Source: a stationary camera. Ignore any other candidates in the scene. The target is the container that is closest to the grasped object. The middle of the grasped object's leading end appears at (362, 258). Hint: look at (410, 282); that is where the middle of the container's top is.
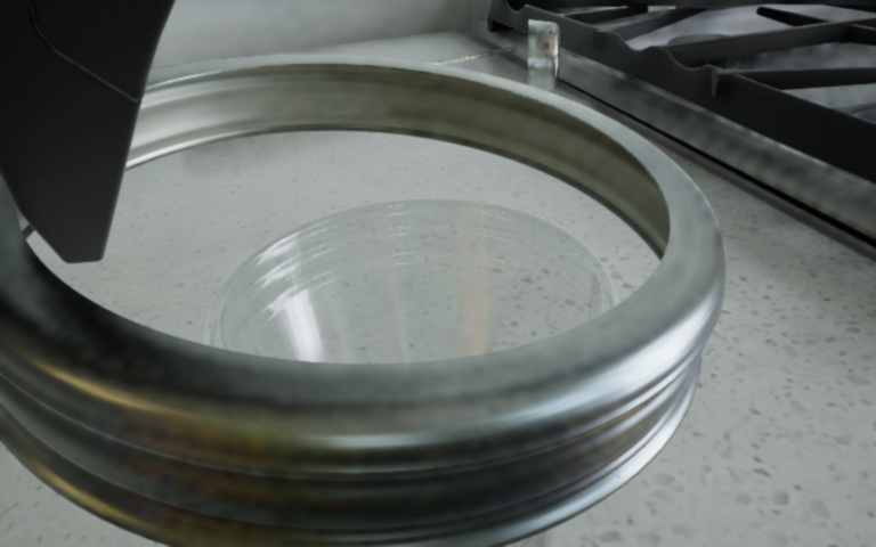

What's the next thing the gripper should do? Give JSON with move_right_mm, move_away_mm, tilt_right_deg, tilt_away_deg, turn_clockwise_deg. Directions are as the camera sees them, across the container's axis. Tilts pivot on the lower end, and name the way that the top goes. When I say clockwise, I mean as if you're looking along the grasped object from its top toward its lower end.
{"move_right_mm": 7.5, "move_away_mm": 33.9, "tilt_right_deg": -8, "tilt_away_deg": 4, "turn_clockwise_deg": 0}
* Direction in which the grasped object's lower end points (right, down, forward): [-0.10, 0.81, 0.57]
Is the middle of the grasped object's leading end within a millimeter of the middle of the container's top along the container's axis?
No
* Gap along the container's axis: 26.7 mm
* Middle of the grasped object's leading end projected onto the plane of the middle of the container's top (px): (382, 401)
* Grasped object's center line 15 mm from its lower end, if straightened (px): (348, 155)
